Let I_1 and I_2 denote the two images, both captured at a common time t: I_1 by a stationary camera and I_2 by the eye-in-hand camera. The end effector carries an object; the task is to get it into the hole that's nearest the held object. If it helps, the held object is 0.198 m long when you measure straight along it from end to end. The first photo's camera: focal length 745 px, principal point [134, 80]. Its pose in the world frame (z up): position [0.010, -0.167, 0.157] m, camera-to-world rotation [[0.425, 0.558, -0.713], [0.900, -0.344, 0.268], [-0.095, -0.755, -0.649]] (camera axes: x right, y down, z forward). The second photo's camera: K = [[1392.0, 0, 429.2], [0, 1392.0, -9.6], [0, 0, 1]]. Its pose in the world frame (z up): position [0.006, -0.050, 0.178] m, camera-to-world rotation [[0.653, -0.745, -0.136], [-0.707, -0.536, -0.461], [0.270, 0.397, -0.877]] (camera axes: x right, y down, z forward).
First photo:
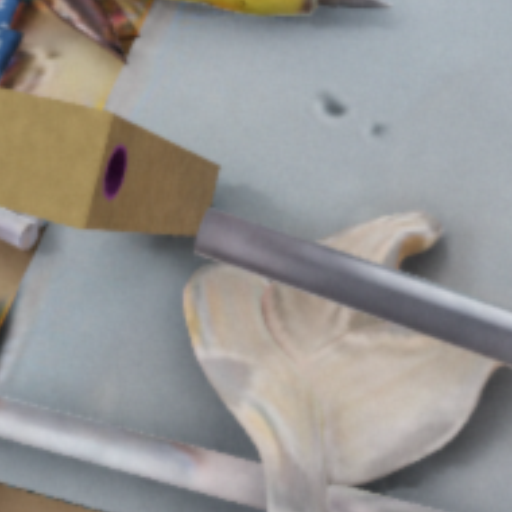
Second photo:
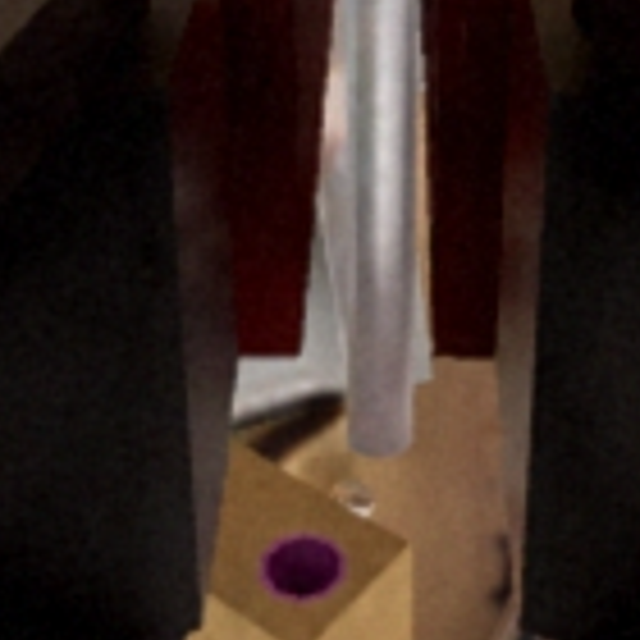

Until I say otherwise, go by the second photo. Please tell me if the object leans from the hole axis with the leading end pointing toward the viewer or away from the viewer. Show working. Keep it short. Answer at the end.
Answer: If it were straight, the object would be seen about 48° from end-on
It's seen about 53° from end-on
Its tail end leans 53 - 48 = 5° away from the viewer, so its leading end points toward the viewer
So: toward
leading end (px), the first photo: [201, 229]
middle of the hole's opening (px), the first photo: [115, 172]
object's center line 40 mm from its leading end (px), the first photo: [493, 331]
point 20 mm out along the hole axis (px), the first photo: [234, 201]
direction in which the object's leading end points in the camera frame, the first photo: [-0.91, -0.26, 0.32]
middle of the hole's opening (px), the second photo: [303, 566]
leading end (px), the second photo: [379, 438]
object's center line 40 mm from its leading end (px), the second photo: [382, 78]
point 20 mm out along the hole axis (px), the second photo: [297, 421]
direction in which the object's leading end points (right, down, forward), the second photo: [-0.02, 0.94, 0.33]
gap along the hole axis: 17.6 mm
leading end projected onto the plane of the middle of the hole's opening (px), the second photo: [380, 564]
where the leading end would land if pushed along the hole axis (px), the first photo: [93, 201]
